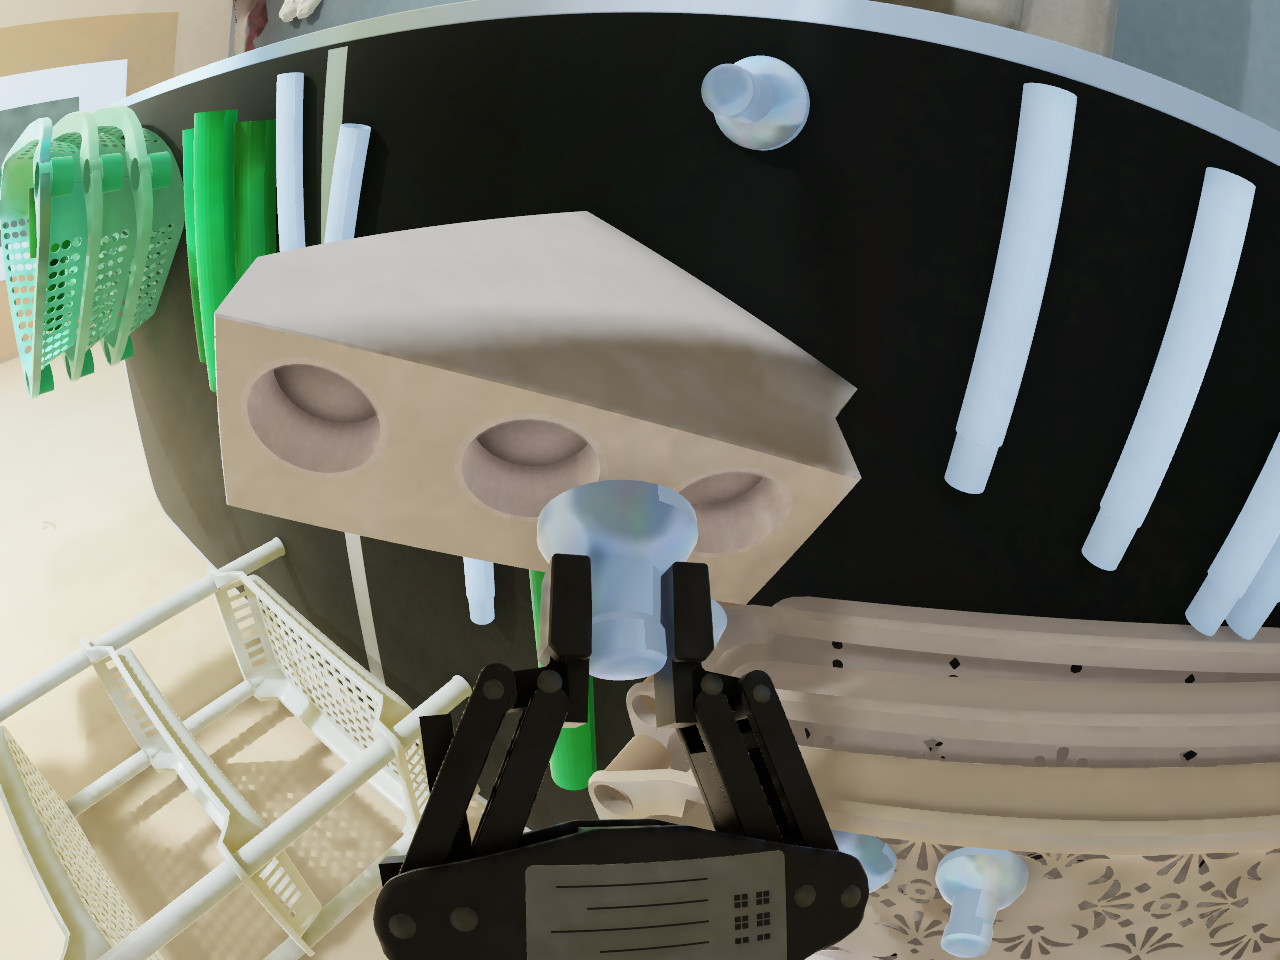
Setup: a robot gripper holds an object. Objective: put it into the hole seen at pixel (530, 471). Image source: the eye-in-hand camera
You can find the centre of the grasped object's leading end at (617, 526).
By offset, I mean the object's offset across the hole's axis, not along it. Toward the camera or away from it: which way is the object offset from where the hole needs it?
Toward
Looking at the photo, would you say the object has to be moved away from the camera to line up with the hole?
Yes
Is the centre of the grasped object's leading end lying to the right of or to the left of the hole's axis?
Right
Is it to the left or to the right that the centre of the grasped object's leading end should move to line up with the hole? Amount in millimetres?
20.4 mm left
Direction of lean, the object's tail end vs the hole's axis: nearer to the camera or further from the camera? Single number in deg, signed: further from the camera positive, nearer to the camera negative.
7.5
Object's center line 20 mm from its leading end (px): (620, 608)
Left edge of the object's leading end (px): (537, 526)
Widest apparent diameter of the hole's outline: 138 px
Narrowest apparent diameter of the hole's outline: 97 px
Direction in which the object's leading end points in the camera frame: [-0.06, -0.81, 0.59]
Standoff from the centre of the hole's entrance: 25.9 mm
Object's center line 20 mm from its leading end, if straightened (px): (623, 602)
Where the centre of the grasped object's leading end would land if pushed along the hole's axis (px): (610, 446)
